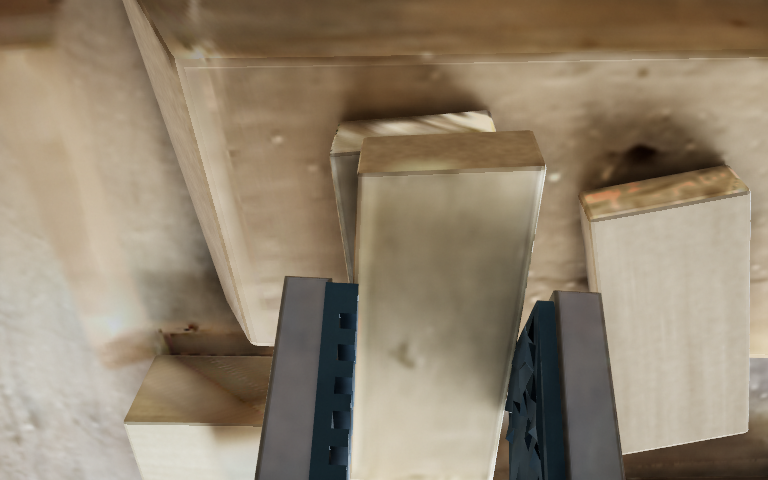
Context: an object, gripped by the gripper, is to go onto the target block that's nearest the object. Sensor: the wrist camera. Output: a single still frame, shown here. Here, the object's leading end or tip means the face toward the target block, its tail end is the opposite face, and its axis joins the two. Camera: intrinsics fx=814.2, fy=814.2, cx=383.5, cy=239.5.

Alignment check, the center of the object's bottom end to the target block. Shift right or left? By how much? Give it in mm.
1 mm left
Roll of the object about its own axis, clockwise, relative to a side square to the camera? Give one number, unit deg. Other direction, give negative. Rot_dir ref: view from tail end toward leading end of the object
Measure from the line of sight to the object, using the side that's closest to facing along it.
7
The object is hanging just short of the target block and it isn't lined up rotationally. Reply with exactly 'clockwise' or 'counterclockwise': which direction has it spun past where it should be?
clockwise
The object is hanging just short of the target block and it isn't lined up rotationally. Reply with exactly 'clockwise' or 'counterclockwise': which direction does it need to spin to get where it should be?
counterclockwise
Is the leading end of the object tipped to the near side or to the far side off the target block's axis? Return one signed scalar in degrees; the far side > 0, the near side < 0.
-2
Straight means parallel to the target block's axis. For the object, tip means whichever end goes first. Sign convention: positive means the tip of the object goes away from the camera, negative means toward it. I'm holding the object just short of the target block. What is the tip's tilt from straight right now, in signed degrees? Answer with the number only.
-2
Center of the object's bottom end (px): [431, 292]
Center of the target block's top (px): [427, 280]
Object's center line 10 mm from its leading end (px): [433, 331]
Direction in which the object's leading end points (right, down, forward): [0.03, -0.47, 0.88]
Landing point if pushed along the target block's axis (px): [430, 281]
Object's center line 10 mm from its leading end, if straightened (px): [432, 329]
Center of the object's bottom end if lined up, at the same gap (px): [427, 292]
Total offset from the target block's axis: 1 mm
